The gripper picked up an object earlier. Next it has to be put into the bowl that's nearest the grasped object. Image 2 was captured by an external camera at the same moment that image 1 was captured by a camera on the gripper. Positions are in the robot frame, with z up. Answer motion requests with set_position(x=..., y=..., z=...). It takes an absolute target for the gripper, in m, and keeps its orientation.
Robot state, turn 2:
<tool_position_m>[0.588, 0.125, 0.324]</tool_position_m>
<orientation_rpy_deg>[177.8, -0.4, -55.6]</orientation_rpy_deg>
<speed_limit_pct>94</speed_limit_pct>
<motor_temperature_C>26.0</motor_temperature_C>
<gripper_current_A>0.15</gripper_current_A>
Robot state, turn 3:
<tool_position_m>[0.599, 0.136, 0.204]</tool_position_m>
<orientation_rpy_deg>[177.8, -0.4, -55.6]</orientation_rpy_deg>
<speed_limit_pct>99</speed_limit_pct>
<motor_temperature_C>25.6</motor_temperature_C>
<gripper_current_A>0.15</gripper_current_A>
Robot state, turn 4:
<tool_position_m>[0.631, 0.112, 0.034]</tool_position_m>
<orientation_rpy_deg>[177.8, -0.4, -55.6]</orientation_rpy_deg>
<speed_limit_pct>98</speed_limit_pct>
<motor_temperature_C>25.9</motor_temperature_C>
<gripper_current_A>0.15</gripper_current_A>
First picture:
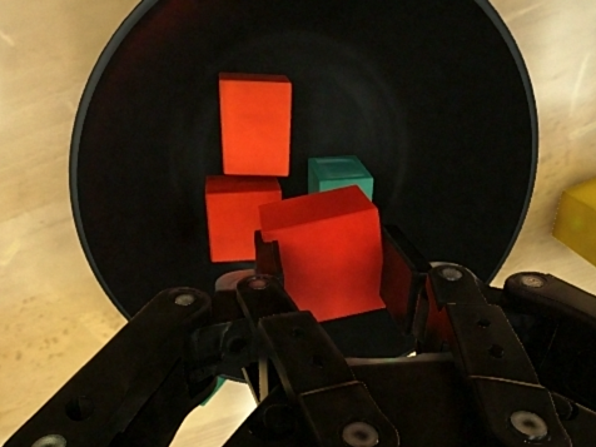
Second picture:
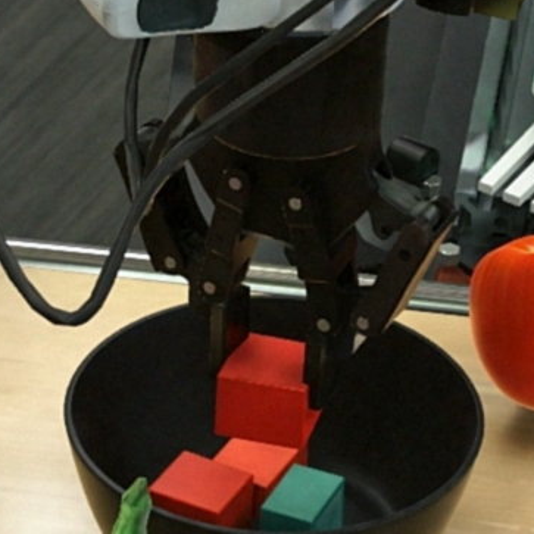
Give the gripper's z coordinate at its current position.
0.034

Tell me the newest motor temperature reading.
25.9 C
